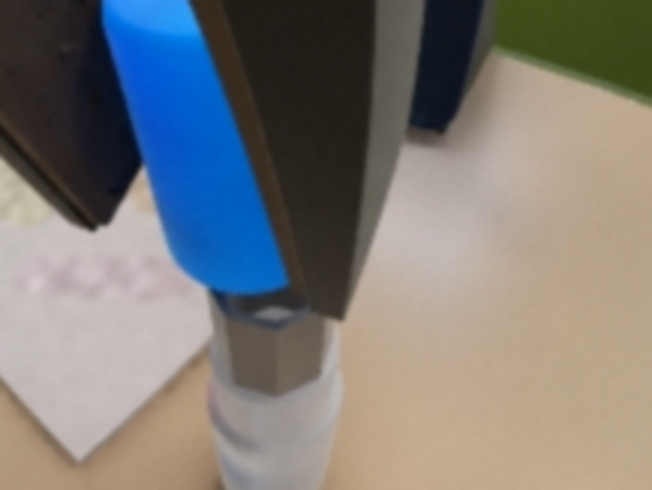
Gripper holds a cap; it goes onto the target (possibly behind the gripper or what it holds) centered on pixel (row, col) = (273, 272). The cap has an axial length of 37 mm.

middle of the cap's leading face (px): (250, 221)
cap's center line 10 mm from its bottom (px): (244, 171)
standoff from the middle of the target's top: 5.0 mm
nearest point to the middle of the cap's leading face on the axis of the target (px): (271, 249)
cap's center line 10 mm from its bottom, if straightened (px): (244, 167)
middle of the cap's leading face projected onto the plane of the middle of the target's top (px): (252, 245)
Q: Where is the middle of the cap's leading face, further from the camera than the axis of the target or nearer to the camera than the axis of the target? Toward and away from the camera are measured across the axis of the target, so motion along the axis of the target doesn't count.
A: further
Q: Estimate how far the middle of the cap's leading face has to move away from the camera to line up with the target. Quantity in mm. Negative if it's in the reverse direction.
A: -5.4
